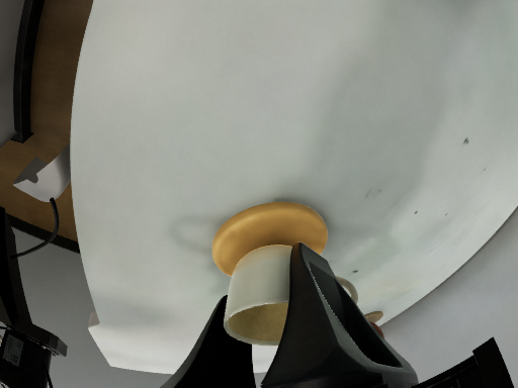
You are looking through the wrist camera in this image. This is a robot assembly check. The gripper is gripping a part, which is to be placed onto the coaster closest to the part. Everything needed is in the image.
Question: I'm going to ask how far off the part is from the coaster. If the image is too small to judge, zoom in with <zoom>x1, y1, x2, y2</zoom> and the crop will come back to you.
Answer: <zoom>160, 168, 380, 388</zoom>
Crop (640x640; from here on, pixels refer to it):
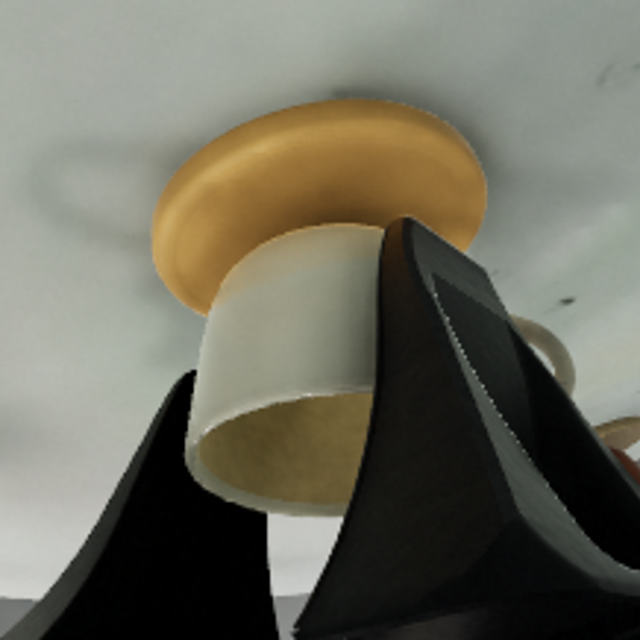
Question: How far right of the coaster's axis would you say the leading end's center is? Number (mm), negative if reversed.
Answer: -0.5
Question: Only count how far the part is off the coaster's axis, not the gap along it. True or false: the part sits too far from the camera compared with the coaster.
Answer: True
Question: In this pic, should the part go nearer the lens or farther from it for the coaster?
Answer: Nearer
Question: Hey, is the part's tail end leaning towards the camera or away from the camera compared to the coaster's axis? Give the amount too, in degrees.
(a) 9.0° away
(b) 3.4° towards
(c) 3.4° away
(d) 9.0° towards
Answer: d
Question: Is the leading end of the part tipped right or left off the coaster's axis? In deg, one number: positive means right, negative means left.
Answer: 8.1
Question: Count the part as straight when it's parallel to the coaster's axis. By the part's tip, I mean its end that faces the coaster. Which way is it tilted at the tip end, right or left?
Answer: right
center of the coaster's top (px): (325, 244)
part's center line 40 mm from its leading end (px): (344, 467)
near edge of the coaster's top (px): (297, 128)
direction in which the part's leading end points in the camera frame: [0.00, -0.55, 0.84]
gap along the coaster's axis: 10.3 mm
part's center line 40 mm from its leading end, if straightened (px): (379, 472)
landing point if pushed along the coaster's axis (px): (325, 253)
